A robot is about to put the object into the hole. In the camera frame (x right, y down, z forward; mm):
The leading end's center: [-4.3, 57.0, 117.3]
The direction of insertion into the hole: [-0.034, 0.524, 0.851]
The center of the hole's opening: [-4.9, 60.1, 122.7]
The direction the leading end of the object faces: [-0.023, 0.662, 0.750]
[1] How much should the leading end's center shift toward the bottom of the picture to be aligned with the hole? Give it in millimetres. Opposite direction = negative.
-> -0.2
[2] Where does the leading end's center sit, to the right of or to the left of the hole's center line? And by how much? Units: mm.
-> right, 0.4 mm
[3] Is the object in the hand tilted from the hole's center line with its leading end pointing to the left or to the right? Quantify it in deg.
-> right, 1 degree
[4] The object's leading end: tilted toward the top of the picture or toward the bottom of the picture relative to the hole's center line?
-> down
